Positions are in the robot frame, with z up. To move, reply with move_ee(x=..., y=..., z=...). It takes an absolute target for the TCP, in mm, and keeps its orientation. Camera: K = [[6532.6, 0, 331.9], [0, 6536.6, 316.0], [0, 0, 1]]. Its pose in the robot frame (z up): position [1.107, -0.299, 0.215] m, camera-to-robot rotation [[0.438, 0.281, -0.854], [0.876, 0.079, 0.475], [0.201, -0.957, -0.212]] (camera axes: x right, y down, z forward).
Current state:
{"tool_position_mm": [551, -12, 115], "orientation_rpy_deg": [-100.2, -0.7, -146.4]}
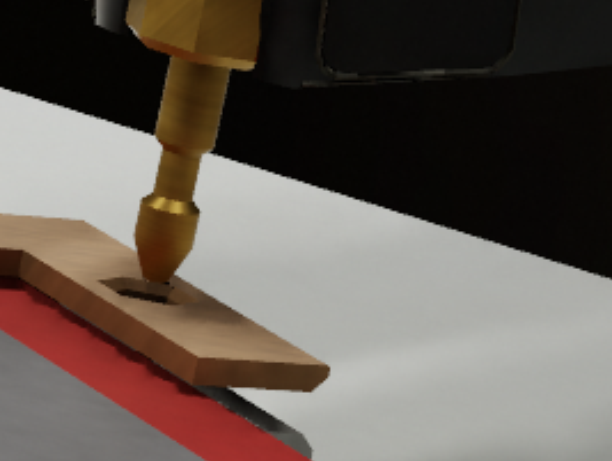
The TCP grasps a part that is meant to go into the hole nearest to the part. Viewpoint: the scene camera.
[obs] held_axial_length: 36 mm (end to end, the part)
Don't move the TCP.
move_ee(x=551, y=-12, z=115)

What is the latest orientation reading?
[-100.2, -0.7, -146.4]

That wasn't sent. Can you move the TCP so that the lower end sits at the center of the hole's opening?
move_ee(x=547, y=-10, z=113)
